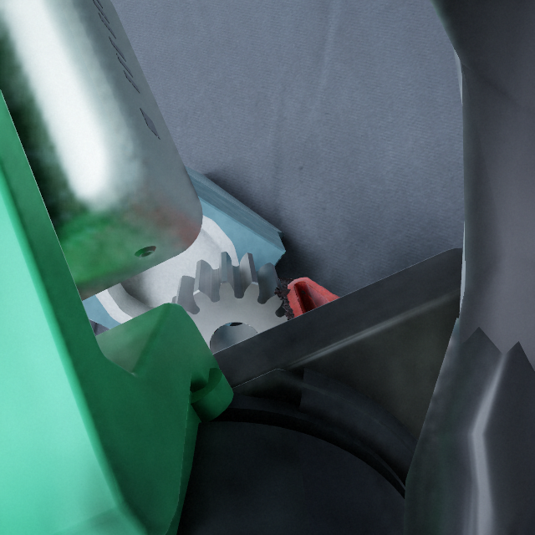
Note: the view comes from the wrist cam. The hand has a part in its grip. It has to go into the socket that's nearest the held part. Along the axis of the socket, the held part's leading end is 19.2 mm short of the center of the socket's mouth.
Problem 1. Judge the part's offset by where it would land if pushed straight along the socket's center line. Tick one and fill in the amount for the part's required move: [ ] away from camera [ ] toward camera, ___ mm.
Toward camera, 2.9 mm

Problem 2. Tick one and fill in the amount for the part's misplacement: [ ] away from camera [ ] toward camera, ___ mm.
Away from camera, 2.9 mm

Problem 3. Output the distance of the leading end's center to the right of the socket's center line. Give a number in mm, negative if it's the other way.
24.4

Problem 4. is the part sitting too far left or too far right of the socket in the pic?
too far right

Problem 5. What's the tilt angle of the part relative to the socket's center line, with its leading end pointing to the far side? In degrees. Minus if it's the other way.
1

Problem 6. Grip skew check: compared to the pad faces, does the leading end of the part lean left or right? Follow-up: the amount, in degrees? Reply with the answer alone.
1 deg left

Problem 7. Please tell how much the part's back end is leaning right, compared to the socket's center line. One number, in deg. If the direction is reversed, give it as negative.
-1
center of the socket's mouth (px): [166, 275]
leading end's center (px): [232, 306]
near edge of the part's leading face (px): [236, 250]
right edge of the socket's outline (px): [227, 277]
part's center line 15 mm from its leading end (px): [234, 327]
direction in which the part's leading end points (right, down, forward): [-0.10, -0.38, 0.92]
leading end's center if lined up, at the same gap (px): [162, 298]
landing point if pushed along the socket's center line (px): [230, 283]
